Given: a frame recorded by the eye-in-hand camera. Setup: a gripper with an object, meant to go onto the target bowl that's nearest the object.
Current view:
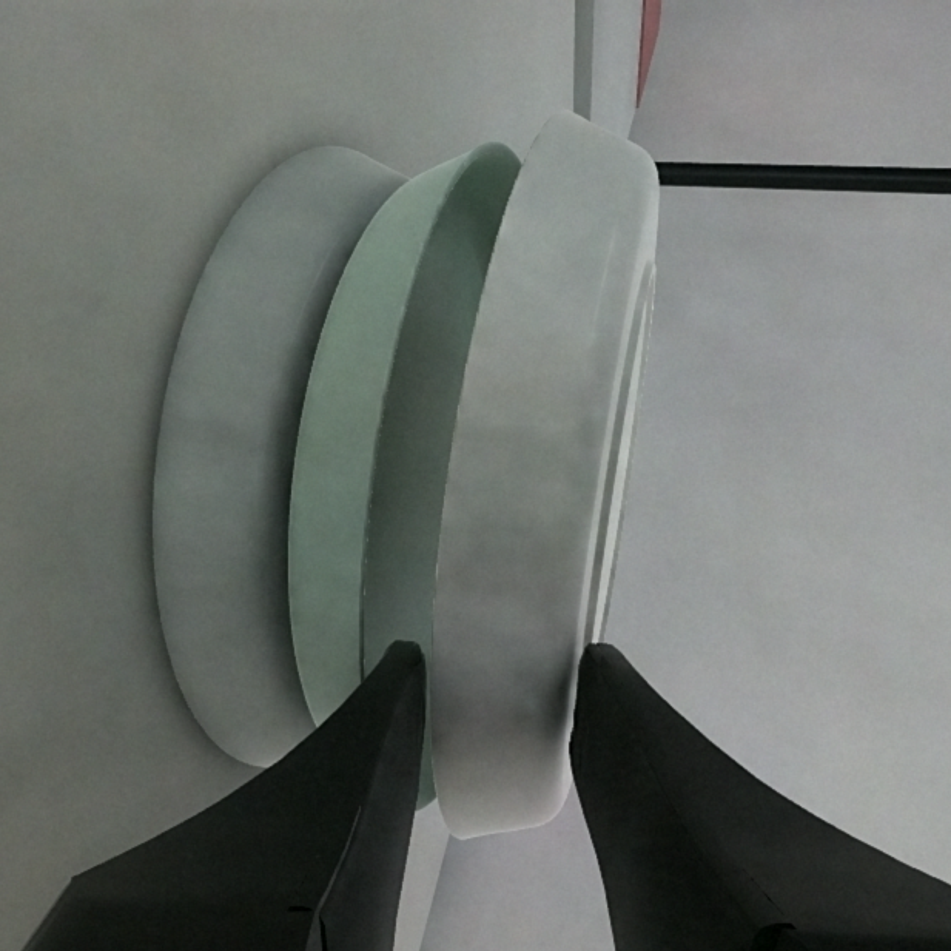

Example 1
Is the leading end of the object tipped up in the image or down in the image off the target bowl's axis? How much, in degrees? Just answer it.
up, 1 degree
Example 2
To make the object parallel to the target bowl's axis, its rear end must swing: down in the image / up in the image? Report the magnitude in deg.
up, 1 degree
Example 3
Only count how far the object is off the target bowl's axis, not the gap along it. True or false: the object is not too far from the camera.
True
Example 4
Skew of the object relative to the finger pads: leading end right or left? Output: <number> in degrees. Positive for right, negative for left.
-75
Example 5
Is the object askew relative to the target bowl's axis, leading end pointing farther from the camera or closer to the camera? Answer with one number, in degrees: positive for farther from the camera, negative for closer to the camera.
+1
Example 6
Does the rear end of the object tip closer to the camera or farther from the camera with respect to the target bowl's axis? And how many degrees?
closer, 1 degree
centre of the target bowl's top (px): [489, 484]
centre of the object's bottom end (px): [540, 484]
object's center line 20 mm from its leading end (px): [610, 494]
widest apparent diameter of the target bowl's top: 675 px
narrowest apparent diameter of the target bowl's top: 162 px
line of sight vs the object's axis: 81 degrees
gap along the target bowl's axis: 17 mm
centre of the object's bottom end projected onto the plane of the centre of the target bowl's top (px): [483, 476]
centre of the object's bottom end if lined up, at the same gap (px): [543, 491]
